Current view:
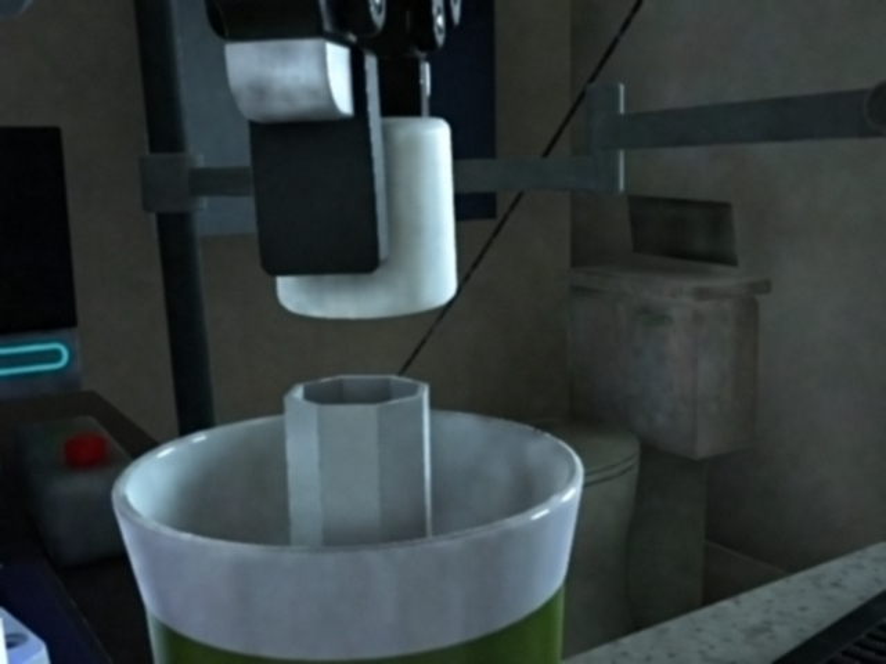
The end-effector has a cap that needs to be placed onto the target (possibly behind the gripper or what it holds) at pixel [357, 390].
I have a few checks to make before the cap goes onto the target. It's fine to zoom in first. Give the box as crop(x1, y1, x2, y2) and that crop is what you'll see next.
crop(210, 170, 560, 520)
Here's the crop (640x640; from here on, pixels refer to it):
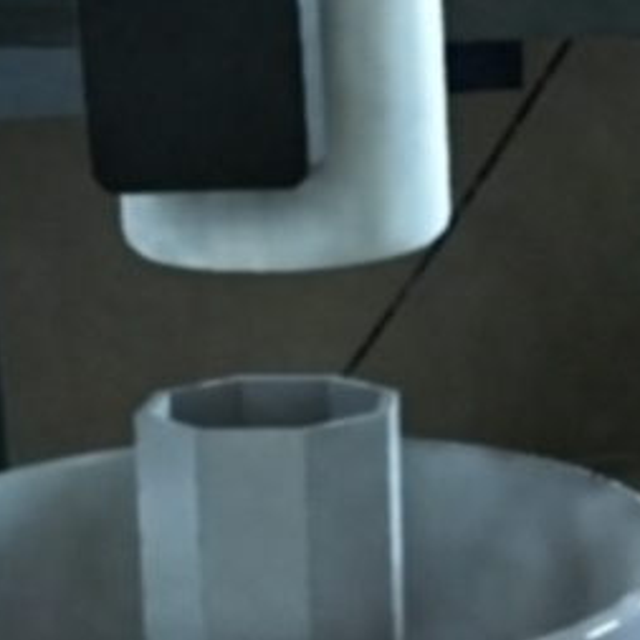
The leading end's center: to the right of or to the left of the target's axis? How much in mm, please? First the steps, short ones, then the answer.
Leading end at (288, 239), target at (268, 402)
Gap along the axis ≈ 17.8 mm
Pushed straight on, it lands at (293, 403)
Its miss has a component of 25.6 px to the right
Scale that way ≈ 9.32 px/mm
Offset = 25.6 / 9.32 = 2.7 mm
Final answer: 2.7 mm right
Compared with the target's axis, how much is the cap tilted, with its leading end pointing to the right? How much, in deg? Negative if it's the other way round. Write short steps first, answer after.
Leading end at (288, 239)
10 mm back along its center line: (283, 145)
If it were straight, that would be at (285, 144)
The difference has a component of 1.6 px to the left
At about 9.57 px/mm, that's 1.6 / 9.57 = 0.2 mm
Its back end leans asin(0.2 / 10) = 1° that way, so its leading end points to the right
Final answer: +1
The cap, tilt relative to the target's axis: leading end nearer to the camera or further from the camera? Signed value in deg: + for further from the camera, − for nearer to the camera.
+4
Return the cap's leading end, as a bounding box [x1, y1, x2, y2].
[126, 208, 447, 275]
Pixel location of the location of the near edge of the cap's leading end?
(290, 274)
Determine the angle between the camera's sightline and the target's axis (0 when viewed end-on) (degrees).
77
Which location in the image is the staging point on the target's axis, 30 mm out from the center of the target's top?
(257, 123)
